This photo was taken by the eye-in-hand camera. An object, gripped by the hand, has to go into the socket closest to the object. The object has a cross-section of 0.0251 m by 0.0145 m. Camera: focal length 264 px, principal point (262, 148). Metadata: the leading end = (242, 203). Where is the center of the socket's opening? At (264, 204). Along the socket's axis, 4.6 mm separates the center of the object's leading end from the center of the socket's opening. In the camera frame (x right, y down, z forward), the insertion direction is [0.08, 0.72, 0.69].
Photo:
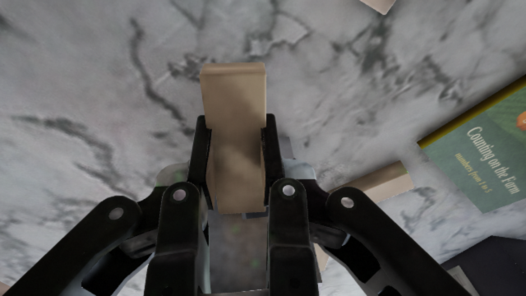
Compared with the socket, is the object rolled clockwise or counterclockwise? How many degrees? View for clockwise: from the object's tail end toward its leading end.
0 deg
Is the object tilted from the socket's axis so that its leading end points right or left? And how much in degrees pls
6 deg left
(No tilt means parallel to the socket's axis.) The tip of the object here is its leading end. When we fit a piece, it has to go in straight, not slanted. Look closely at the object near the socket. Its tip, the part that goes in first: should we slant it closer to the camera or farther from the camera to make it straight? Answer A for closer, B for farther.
B
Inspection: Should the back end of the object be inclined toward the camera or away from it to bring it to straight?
The back end should be inclined 8° toward the camera.
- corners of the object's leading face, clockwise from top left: (220, 195), (264, 193), (265, 212), (218, 214)
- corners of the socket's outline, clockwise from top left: (241, 196), (285, 191), (289, 214), (241, 219)
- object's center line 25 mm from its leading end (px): (240, 168)
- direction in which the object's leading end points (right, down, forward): [0.00, 0.83, 0.56]
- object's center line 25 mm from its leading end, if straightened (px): (235, 173)
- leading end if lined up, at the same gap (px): (264, 199)
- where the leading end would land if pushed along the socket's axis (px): (243, 208)
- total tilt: 10 deg
